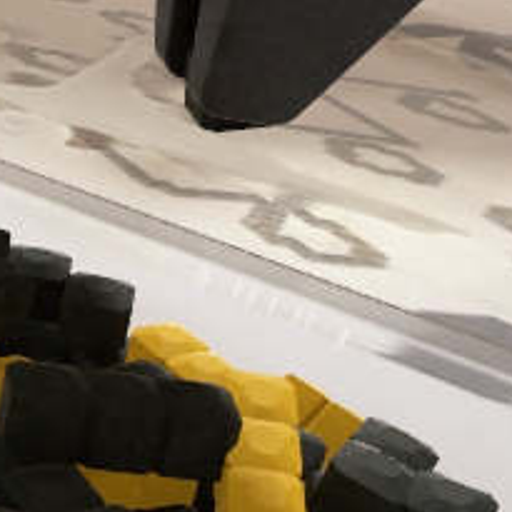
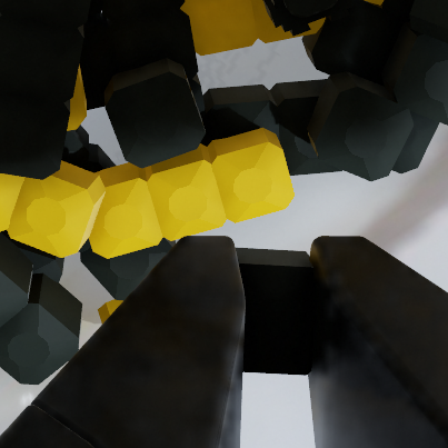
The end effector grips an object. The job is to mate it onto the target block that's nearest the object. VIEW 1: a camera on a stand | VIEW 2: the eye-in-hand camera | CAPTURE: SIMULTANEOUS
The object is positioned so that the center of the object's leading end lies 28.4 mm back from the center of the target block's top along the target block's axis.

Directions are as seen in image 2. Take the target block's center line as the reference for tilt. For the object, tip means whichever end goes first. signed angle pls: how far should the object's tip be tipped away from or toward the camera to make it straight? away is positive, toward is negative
-11°
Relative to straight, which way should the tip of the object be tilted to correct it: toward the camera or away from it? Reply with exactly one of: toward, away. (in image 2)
toward
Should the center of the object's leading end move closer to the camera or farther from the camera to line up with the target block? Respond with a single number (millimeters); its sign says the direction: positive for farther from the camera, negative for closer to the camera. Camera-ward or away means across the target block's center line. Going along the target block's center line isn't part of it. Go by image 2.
0.5
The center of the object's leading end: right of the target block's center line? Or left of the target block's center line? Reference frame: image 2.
right
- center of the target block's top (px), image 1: (207, 362)
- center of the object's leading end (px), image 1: (230, 112)
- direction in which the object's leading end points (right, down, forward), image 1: [0.03, 0.87, 0.48]
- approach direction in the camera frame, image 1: [-0.13, 0.90, 0.41]
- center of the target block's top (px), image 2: (189, 203)
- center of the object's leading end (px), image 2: (266, 300)
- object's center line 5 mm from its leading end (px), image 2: (271, 315)
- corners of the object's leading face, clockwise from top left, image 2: (217, 246), (321, 252), (314, 354), (210, 348)
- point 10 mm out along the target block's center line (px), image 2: (197, 239)
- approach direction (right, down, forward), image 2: [-0.09, -0.27, 0.96]
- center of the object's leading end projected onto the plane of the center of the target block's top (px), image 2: (230, 187)
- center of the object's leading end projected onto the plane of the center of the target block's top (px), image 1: (180, 344)
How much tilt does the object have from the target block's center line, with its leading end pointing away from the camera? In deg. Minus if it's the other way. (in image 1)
7
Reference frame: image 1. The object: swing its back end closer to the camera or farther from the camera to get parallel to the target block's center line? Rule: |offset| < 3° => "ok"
farther
